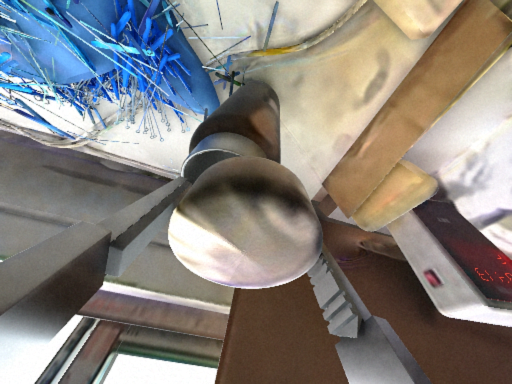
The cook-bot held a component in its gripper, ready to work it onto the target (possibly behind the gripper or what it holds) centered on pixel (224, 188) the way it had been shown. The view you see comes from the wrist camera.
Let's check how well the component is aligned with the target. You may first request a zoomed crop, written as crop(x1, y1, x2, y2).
crop(90, 100, 370, 380)
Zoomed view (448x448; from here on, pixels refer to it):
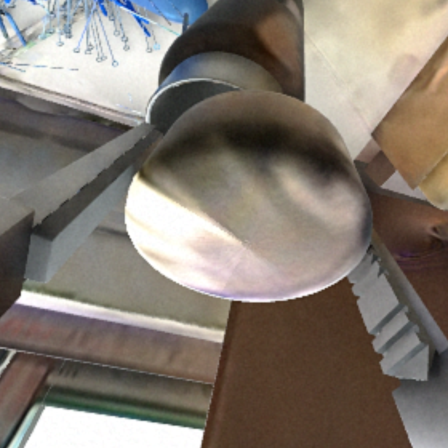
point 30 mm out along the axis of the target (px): (192, 202)
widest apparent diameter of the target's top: 149 px
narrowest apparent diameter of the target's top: 103 px

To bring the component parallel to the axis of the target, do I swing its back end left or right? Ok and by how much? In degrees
left, 1 deg
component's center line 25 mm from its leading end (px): (248, 237)
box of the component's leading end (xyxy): [161, 90, 350, 238]
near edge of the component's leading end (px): (285, 94)
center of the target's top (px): (215, 141)
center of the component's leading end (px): (254, 179)

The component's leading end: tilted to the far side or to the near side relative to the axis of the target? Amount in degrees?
far side, 10 deg

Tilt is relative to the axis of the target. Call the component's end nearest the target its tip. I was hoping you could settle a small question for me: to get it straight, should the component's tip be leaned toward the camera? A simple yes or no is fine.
Yes
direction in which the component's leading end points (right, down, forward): [0.04, -0.54, 0.84]
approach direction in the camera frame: [0.11, -0.67, 0.73]

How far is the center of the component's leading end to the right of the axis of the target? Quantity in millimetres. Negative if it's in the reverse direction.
18.6
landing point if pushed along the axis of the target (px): (260, 148)
